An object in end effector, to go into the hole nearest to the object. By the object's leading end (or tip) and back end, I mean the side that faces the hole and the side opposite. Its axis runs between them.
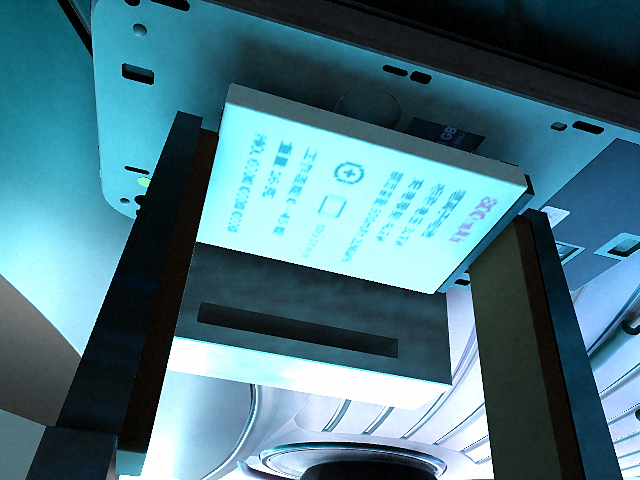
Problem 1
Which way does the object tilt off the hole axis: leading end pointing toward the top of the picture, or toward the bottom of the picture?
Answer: Down
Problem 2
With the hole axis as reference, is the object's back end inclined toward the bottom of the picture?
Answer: No
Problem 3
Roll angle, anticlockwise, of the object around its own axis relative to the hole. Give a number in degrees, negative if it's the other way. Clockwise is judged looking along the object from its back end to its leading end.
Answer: 0.1
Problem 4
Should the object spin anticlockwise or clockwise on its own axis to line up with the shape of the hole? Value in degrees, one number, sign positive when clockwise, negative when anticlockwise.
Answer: 0.1
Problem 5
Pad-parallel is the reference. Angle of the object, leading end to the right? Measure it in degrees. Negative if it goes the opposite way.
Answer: 0.5
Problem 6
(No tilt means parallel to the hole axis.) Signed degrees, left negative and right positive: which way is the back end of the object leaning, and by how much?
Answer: +1.8°
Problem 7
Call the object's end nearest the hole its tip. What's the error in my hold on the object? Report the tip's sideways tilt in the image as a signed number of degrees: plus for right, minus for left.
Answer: -1.8°
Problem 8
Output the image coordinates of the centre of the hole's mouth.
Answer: [302, 331]
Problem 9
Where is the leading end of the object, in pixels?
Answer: [323, 261]
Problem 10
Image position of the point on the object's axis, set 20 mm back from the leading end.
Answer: [360, 195]
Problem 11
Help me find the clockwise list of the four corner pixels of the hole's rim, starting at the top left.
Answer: [200, 301], [397, 339], [398, 358], [196, 321]
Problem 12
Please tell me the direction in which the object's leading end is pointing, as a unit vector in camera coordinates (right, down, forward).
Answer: [-0.31, 0.60, 0.74]
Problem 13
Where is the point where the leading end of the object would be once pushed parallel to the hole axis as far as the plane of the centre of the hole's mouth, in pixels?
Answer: [284, 328]
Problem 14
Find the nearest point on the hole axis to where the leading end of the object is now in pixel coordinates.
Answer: [345, 265]
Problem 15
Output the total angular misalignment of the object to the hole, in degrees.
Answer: 6.1
